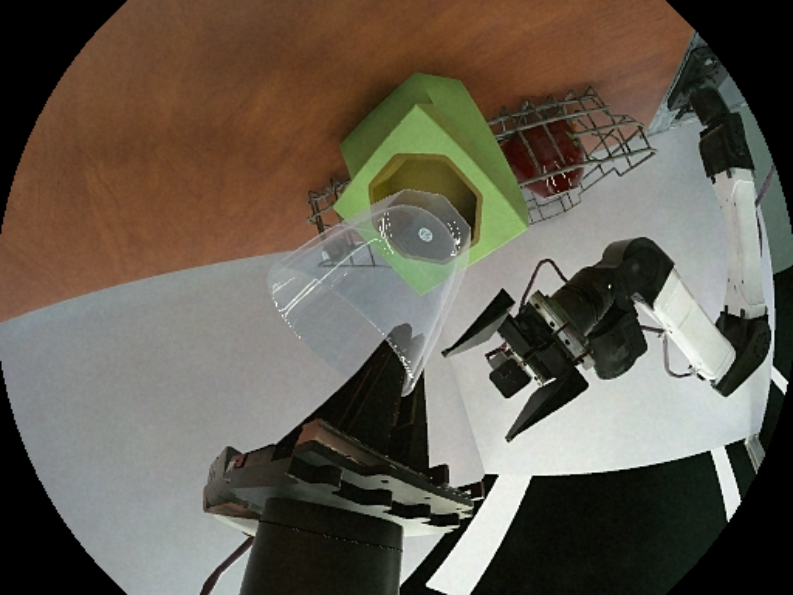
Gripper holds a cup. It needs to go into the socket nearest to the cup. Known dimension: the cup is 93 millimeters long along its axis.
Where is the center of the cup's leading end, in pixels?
[426, 233]
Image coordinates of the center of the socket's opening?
[422, 211]
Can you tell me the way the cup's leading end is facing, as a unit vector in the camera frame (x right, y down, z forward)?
[0.52, -0.65, 0.56]
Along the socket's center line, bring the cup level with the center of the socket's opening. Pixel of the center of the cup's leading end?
[432, 226]
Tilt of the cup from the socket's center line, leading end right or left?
right
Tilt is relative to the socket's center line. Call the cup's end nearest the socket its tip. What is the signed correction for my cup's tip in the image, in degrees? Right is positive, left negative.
-8°
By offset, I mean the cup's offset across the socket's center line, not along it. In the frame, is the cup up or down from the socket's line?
It's down from the line in the frame.
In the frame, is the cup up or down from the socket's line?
It's down from the line in the frame.
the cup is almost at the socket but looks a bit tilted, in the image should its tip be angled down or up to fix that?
its tip should be angled down.
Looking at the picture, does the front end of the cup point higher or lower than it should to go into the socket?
higher
